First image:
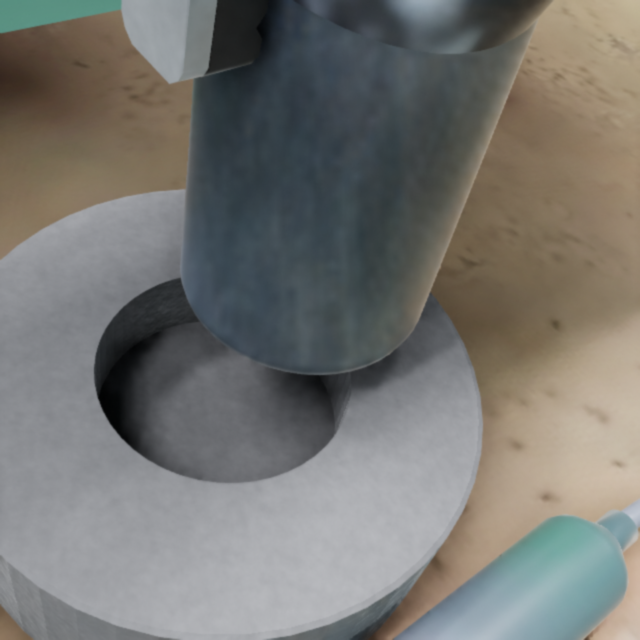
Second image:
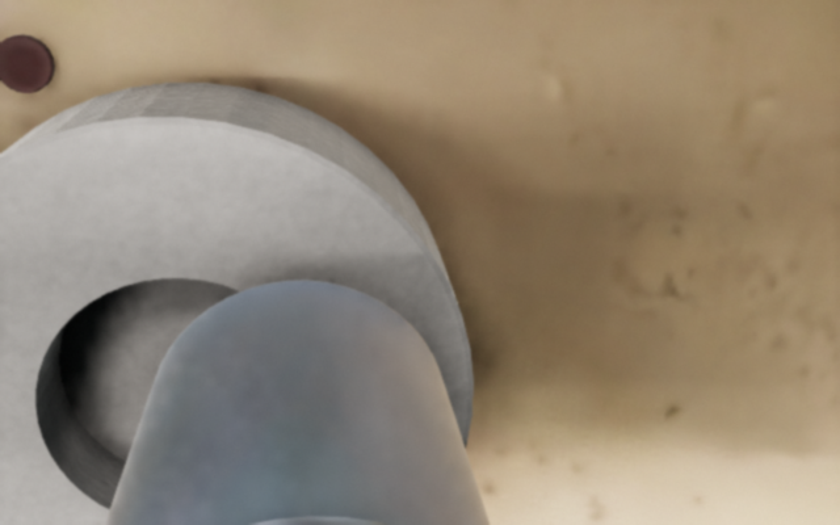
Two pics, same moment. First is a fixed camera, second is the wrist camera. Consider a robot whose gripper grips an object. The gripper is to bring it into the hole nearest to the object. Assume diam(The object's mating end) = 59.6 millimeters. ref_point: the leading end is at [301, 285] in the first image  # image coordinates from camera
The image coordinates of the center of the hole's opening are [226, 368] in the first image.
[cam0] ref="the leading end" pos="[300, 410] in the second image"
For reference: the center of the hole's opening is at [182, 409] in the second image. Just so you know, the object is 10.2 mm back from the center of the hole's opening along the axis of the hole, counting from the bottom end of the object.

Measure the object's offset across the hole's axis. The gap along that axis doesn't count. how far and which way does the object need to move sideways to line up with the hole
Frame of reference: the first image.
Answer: 13.5 mm left
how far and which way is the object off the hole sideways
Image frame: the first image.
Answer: 13.5 mm right
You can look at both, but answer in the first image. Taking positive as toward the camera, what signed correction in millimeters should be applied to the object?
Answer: +22.1 mm
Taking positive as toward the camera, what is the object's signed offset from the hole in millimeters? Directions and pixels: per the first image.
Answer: -22.1 mm
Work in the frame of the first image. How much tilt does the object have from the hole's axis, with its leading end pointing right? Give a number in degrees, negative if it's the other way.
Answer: 1
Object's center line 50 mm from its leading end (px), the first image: [341, 113]
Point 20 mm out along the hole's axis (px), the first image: [235, 314]
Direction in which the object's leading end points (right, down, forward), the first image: [-0.18, 0.66, 0.73]
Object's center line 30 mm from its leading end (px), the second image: [300, 489]
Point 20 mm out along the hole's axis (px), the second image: [168, 460]
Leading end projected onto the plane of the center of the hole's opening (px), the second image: [301, 387]
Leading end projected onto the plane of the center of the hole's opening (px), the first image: [294, 311]
